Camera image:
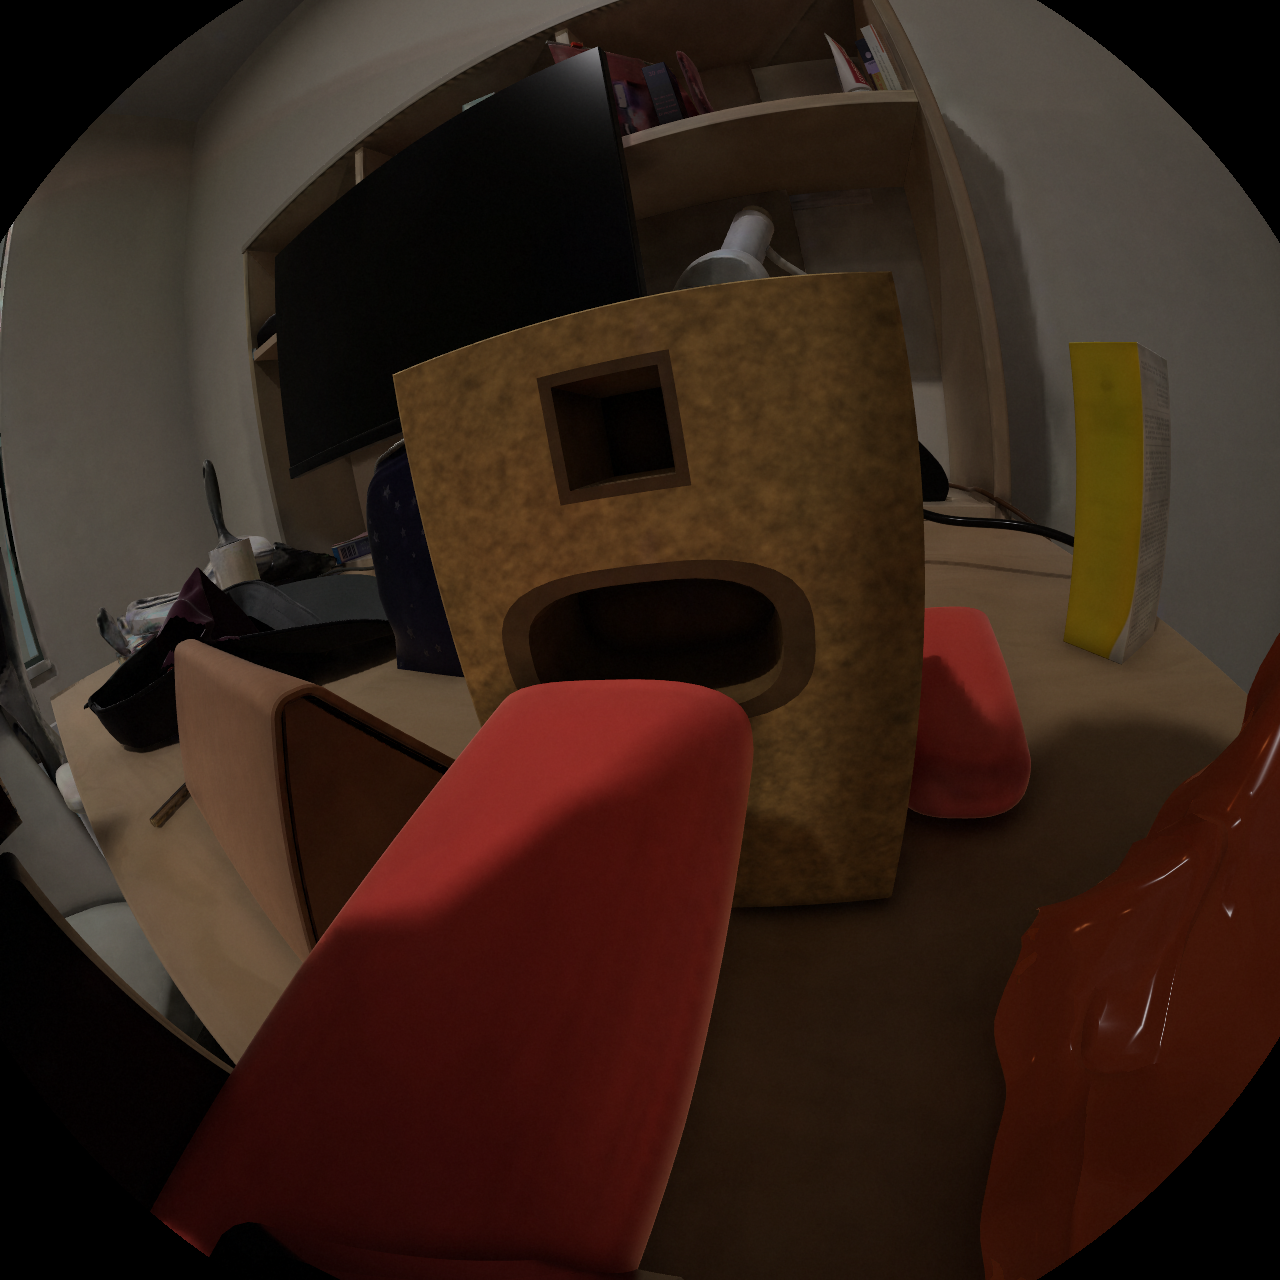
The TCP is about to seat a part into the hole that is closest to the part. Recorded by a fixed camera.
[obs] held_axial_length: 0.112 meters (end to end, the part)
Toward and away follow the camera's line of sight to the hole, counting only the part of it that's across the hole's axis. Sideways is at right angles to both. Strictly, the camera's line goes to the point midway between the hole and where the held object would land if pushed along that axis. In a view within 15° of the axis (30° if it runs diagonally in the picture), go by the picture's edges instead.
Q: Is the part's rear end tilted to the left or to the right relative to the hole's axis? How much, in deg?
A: Left, 1 degree
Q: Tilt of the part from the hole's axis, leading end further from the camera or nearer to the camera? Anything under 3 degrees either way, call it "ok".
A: Nearer
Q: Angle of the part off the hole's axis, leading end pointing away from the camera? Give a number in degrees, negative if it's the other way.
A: -7
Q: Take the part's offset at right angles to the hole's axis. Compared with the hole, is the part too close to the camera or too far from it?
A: Too far
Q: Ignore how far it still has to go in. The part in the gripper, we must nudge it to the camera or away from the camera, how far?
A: To the camera, 11 mm.
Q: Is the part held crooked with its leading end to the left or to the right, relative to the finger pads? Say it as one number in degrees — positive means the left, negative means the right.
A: -1
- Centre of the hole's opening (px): [651, 651]
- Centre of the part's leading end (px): [618, 741]
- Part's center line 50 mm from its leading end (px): [469, 1056]
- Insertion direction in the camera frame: [0.19, -0.38, 0.91]
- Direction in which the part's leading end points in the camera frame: [0.25, -0.46, 0.85]
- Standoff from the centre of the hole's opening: 10 mm
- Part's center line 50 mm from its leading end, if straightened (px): [483, 1048]
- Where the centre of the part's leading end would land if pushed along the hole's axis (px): [631, 709]
